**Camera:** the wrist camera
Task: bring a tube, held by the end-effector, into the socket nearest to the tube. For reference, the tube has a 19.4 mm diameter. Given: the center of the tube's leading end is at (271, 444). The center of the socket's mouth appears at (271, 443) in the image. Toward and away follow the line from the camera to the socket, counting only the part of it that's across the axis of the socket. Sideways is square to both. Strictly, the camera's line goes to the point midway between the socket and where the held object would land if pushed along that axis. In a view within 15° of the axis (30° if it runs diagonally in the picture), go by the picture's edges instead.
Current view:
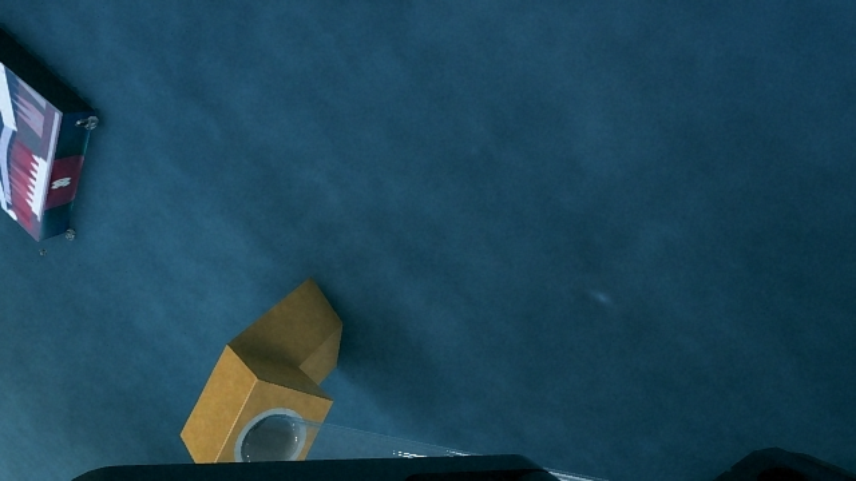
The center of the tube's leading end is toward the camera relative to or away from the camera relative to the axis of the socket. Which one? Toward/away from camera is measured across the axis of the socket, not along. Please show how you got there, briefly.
Leading end at (271, 444), socket at (271, 443)
Gap along the axis ≈ 5.8 mm
Pushed straight in, it lands at (264, 435)
Its miss has a component of 10.2 px toward the camera
Scale that way ≈ 2.38 px/mm
Offset = 10.2 / 2.38 = 4.3 mm
Final answer: Toward
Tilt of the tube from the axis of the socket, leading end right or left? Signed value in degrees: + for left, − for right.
19
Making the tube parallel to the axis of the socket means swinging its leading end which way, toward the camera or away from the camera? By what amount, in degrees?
Toward, 7°
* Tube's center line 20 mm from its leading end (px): (307, 453)
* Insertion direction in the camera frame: [-0.58, -0.21, 0.79]
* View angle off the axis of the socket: 37°
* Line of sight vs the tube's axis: 35°
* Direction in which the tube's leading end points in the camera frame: [-0.74, 0.08, 0.67]
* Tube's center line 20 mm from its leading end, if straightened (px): (295, 475)
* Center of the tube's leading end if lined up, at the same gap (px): (278, 451)
